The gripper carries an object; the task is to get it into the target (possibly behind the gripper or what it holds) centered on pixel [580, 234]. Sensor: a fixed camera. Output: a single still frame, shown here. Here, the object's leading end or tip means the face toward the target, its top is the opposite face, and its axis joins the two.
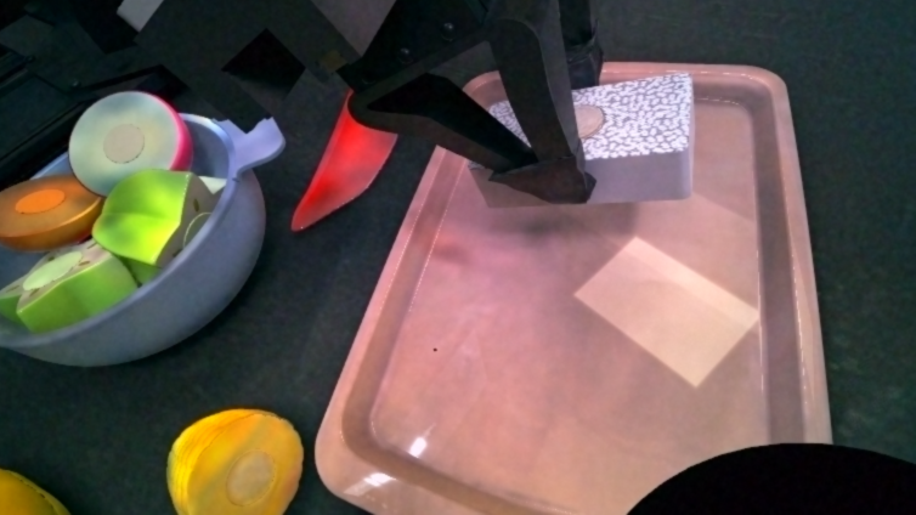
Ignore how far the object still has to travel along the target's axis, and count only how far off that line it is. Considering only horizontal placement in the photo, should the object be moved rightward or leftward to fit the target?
It should be moved leftward.
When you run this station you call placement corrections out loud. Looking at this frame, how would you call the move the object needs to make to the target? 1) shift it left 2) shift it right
1
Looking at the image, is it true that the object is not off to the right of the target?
No
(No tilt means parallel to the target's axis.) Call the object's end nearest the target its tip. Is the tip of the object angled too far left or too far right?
Too far right
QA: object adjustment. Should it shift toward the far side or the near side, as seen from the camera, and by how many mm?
Near side, 12.8 mm
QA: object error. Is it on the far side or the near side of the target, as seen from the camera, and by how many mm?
Far side, 12.8 mm
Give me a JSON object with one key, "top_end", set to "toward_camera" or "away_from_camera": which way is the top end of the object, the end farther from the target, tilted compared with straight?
{"top_end": "away_from_camera"}
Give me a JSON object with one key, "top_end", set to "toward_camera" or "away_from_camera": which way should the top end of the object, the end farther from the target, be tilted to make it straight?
{"top_end": "toward_camera"}
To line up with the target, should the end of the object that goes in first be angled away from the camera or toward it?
away
